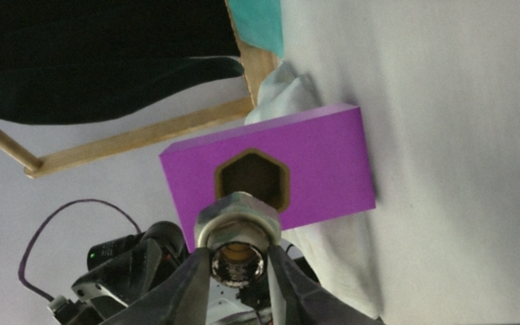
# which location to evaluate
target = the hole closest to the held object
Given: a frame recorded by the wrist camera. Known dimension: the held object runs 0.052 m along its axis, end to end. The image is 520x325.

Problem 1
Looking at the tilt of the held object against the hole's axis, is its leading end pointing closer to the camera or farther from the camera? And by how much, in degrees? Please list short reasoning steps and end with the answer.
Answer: If it were straight, the held object would be seen about 21° from end-on
It's seen about 29° from end-on
Its tail end leans 29 - 21 = 8° farther from the camera, so its leading end points closer to the camera
Answer: closer, 8°

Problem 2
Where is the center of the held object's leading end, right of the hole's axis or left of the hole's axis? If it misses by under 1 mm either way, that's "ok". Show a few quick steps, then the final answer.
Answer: Leading end at [239, 206], hole at [252, 188]
Gap along the axis ≈ 27.2 mm
Pushed straight in, it lands at [239, 191]
Its miss has a component of 12.8 px left
Scale that way ≈ 1.55 px/mm
Offset = 12.8 / 1.55 = 8.3 mm
Answer: left

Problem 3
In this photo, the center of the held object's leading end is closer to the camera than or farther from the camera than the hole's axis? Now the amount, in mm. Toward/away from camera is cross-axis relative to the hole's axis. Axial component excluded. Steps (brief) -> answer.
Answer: Leading end at [239, 206], hole at [252, 188]
Gap along the axis ≈ 27.2 mm
Pushed straight in, it lands at [239, 191]
Its miss has a component of 1.7 px farther from the camera
Scale that way ≈ 1.48 px/mm
Offset = 1.7 / 1.48 = 1.1 mm
Answer: farther, 1.1 mm

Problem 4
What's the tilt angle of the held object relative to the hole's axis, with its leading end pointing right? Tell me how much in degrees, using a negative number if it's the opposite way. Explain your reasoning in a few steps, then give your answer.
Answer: Leading end at [239, 206]
50 mm back along its center line: [237, 262]
If it were straight, that would be at [239, 249]
The difference has a component of 2.6 px left
At about 2.37 px/mm, that's 2.6 / 2.37 = 1.1 mm
Its tail end leans asin(1.1 / 50) = 1° that way, so its leading end points right
Answer: 1

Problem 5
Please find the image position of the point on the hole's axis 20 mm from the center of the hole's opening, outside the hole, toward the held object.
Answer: [253, 199]

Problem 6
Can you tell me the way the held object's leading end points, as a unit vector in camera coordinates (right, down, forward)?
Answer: [-0.04, -0.36, 0.93]

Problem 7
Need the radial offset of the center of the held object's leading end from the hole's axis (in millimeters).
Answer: 8.3 mm
